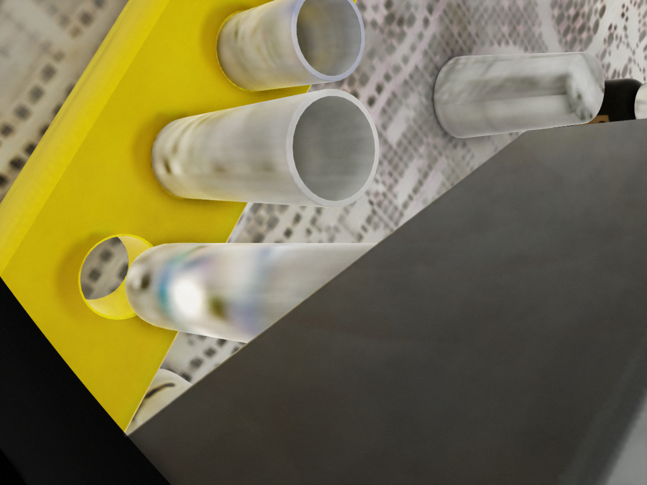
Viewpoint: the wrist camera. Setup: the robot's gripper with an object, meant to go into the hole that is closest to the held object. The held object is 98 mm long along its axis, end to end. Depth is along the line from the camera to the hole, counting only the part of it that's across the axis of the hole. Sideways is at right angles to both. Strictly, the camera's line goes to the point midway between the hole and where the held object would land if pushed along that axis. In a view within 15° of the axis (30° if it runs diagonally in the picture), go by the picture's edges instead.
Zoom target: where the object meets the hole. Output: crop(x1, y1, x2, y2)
crop(0, 120, 350, 470)
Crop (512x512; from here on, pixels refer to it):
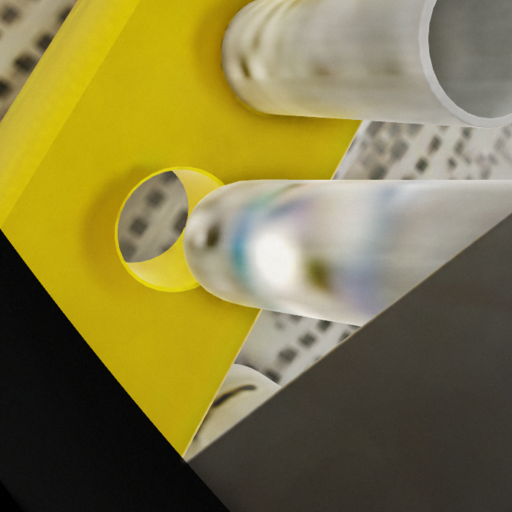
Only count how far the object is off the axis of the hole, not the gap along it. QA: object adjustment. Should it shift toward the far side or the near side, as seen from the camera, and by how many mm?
Near side, 3.4 mm
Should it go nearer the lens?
Yes
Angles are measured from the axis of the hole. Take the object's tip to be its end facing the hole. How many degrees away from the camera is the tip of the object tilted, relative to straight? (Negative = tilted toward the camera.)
-7.3°
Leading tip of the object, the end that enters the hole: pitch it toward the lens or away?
Away
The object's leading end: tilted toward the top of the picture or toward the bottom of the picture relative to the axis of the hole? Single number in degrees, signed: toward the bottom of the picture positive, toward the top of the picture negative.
10.1
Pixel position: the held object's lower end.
[222, 239]
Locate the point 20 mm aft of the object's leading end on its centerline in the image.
[320, 248]
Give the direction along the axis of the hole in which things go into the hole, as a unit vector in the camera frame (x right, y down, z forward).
[-0.61, -0.12, 0.78]
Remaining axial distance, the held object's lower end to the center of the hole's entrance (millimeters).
5.9 mm
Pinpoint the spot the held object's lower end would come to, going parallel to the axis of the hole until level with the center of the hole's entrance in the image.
[204, 232]
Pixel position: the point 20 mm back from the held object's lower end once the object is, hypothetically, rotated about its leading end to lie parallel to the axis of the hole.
[292, 269]
